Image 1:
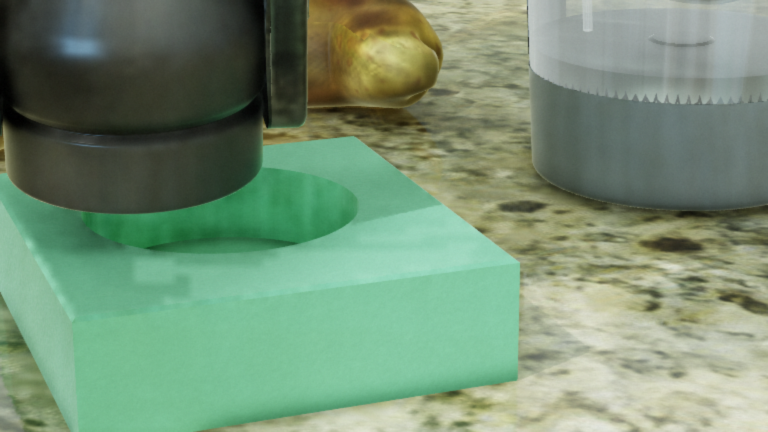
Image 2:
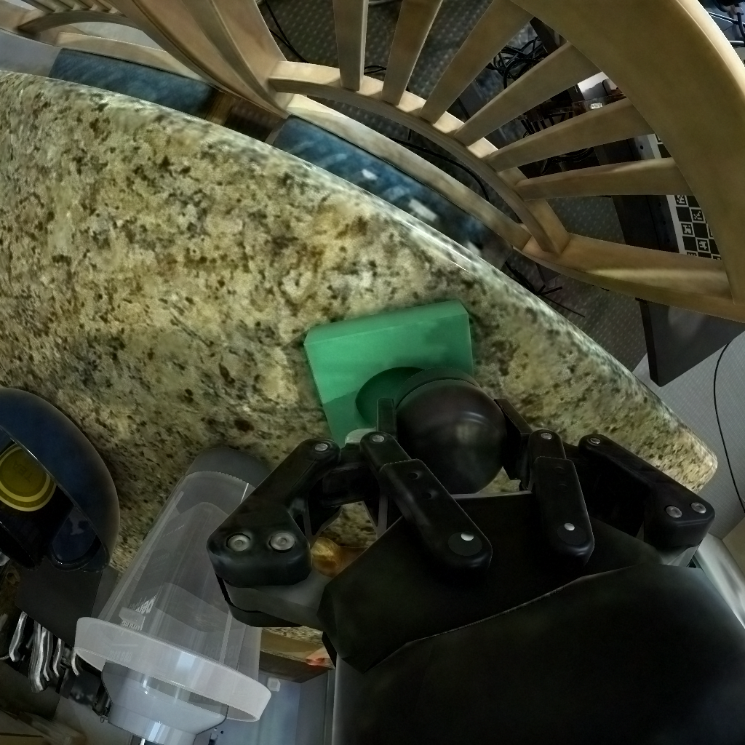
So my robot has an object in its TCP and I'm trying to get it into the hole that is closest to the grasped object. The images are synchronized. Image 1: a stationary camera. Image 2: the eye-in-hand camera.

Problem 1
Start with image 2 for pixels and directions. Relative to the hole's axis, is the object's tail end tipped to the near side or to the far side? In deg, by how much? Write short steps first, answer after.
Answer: Leading end at (438, 411)
30 mm back along its center line: (449, 445)
If it were straight, that would be at (449, 450)
The difference has a component of 4.5 px to the near side
At about 1.77 px/mm, that's 4.5 / 1.77 = 2.5 mm
Its tail end leans asin(2.5 / 30) = 5° that way, so its leading end points to the far side
Answer: 5° to the near side

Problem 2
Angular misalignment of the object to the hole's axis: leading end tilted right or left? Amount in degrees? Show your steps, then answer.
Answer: Leading end at (438, 411)
30 mm back along its center line: (449, 445)
If it were straight, that would be at (449, 450)
The difference has a component of 1.2 px right
At about 2.35 px/mm, that's 1.2 / 2.35 = 0.5 mm
Its tail end leans asin(0.5 / 30) = 1° that way, so its leading end points left
Answer: 1° left

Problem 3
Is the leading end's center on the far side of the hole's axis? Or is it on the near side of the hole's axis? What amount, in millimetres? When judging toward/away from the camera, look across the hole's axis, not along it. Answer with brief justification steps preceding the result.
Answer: Image 2: leading end at (438, 411), hole at (404, 412)
Image 1: leading end at (135, 165), hole at (220, 206)
Let g be the gap along the axis, d the offset away from image 2's camera, and s the offset to the right in image 2
s ≈ 17.4 mm
In image 2 it looks 1.7 mm out along the axis: 0.56 g + 0.82 d - 0.07 s = 1.7
In image 1 it looks 8.2 mm out along the axis: 0.95 g + 0.3 d - 0.09 s = 8.2
Solving: g = 11.7 mm, d = -4.4 mm
Answer: 4.4 mm to the near side

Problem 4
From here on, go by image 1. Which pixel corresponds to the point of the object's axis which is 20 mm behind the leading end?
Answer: (131, 62)

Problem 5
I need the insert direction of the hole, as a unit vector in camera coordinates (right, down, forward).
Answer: [0.00, 0.95, 0.32]

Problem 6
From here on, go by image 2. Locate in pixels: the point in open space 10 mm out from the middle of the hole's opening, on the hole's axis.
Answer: (405, 423)

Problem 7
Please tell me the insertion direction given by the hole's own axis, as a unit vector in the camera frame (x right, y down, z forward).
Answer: [0.00, -0.47, 0.88]

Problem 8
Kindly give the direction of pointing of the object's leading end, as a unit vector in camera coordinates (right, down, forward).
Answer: [0.01, -0.39, 0.92]

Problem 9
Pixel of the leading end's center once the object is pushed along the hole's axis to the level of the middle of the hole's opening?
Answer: (435, 398)

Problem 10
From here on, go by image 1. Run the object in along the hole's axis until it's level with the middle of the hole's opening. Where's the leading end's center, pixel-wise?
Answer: (138, 225)
